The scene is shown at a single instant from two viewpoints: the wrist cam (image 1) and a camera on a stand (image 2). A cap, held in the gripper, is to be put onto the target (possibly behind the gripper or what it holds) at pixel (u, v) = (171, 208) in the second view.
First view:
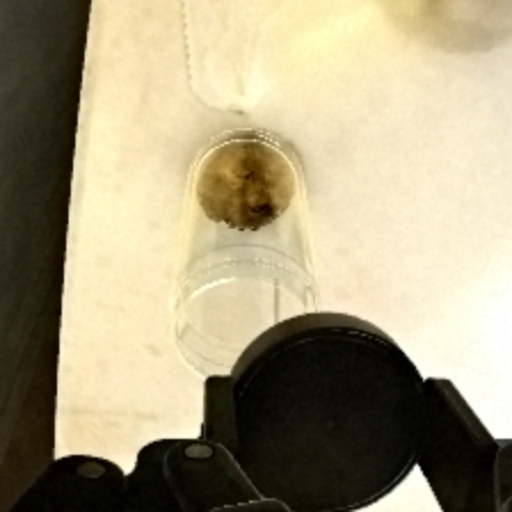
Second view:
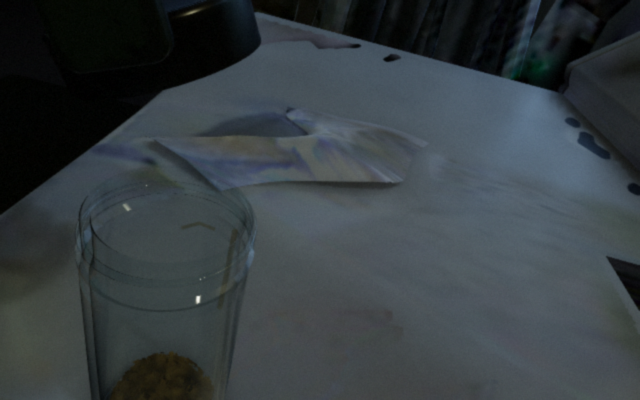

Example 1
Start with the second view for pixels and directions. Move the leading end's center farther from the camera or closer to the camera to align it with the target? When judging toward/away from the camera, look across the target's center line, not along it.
closer

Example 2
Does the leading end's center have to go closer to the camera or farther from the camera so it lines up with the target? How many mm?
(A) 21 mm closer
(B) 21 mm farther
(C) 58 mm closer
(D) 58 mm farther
A

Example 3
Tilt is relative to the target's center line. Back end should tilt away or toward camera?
toward

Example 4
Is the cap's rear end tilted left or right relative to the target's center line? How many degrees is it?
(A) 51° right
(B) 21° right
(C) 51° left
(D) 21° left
D

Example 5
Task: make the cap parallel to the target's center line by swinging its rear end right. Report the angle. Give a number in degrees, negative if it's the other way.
+21

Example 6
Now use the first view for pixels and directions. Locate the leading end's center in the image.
x=321, y=406

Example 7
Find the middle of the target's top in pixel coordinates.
x=244, y=337

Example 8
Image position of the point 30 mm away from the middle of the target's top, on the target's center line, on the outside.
x=241, y=410

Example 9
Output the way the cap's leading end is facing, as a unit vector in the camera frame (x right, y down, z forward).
[0.01, -0.27, 0.96]

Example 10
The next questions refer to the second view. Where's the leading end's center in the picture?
x=168, y=62

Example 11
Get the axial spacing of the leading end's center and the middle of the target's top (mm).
32

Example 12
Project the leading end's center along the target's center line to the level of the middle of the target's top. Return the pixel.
x=166, y=165

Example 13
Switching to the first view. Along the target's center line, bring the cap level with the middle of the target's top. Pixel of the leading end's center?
x=314, y=326

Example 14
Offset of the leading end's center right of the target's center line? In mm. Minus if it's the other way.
+21

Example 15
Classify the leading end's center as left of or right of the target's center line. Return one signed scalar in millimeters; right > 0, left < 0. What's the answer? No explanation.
+21
